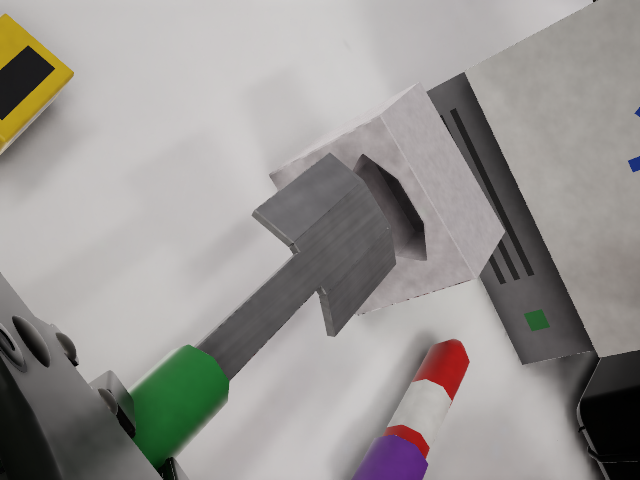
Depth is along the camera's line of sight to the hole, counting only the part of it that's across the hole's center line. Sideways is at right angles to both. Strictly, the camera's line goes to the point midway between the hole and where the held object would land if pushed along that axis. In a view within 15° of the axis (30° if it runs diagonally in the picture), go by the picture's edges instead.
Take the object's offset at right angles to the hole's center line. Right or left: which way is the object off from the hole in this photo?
It's off to the left.

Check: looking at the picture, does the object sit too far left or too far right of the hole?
Too far left

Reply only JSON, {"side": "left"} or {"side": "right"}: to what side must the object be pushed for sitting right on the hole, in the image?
{"side": "right"}

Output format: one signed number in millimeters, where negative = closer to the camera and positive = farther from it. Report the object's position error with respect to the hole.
-8

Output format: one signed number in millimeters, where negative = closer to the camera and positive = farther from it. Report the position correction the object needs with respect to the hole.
8
